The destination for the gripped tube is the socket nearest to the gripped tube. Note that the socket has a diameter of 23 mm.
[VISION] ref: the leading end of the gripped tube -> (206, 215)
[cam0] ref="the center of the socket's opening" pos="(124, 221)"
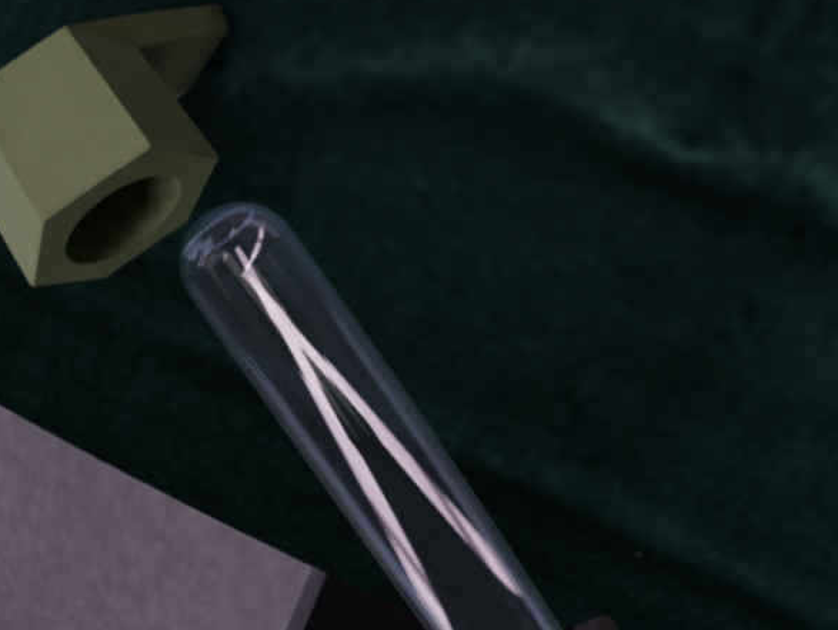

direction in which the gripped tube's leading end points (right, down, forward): [-0.57, -0.81, -0.08]
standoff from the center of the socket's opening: 11 mm
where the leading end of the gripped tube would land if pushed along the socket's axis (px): (172, 166)

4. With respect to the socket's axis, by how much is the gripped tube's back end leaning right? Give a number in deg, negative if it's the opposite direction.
1

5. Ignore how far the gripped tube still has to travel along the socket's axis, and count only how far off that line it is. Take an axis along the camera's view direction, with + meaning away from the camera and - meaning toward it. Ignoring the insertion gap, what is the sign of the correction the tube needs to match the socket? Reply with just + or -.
+

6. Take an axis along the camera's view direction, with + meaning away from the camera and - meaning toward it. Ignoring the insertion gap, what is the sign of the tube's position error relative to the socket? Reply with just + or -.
-

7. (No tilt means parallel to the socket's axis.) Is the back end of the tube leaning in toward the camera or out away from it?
away

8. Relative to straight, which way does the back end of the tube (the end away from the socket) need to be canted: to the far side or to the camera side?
Camera side
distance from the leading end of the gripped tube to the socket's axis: 14 mm
